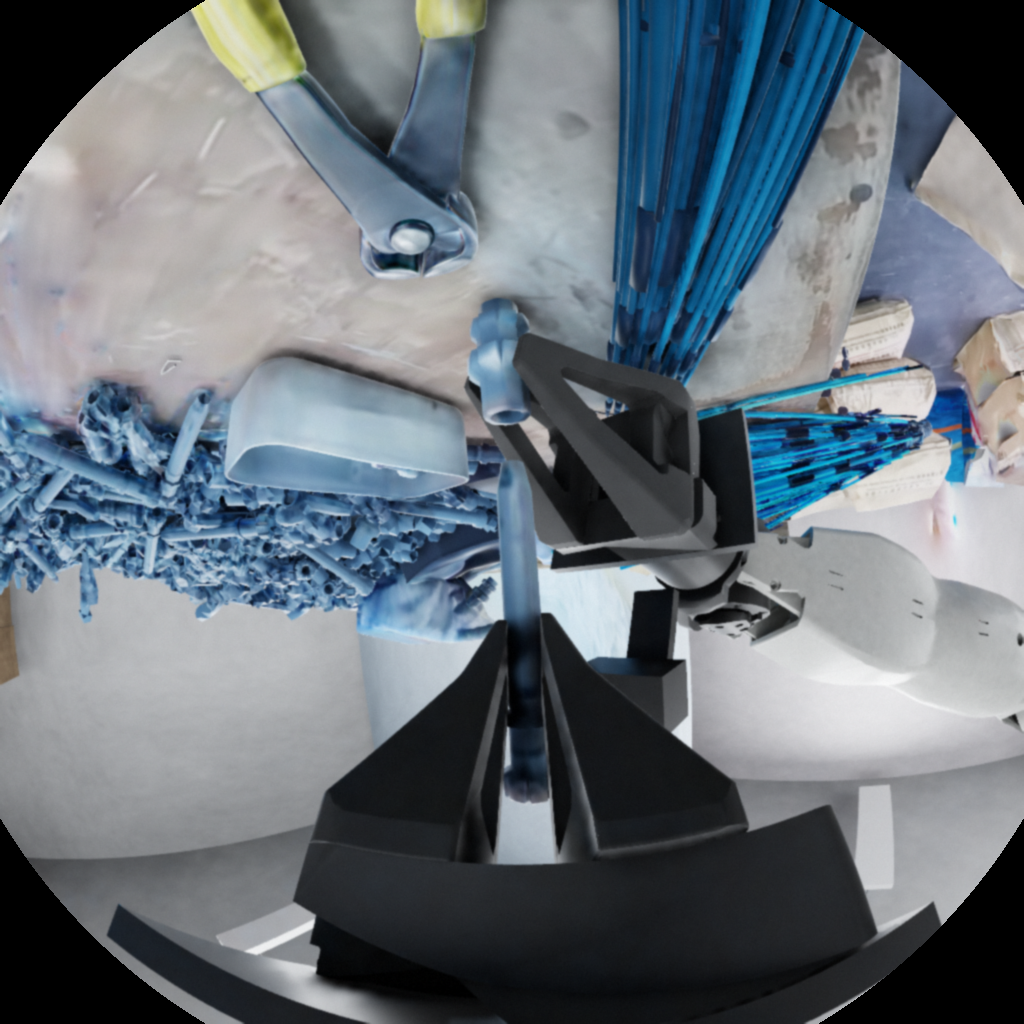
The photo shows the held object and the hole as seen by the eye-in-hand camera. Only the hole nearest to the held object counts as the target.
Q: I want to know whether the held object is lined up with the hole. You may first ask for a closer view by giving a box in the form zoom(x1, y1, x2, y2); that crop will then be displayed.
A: zoom(430, 370, 680, 620)
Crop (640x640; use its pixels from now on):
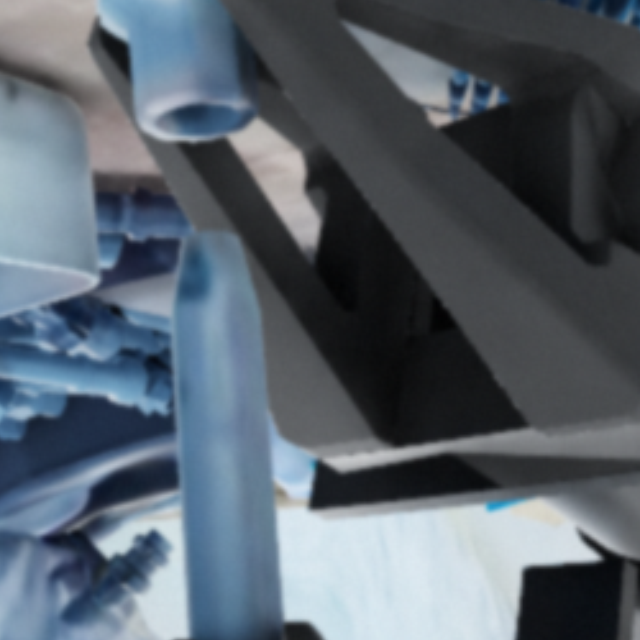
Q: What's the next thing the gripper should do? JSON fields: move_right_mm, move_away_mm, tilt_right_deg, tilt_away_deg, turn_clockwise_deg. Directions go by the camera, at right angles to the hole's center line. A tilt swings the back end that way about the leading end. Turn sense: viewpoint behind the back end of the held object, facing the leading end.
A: {"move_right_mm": 0.0, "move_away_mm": 0.5, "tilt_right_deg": 1, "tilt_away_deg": 4, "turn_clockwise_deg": 0}
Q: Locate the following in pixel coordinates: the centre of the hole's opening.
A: (198, 119)
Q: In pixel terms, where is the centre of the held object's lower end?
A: (209, 240)
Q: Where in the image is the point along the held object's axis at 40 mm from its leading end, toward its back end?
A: (233, 585)
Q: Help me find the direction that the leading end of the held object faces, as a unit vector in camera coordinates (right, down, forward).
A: [-0.07, -0.97, 0.21]
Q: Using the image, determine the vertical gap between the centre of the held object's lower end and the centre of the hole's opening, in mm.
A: 15.5 mm
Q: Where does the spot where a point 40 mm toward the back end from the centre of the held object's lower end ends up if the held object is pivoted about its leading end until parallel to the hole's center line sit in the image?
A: (243, 583)
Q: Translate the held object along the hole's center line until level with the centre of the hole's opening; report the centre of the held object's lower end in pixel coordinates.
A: (197, 118)
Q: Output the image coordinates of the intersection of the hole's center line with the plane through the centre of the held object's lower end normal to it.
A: (210, 241)
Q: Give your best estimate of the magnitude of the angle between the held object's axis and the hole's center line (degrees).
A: 4°
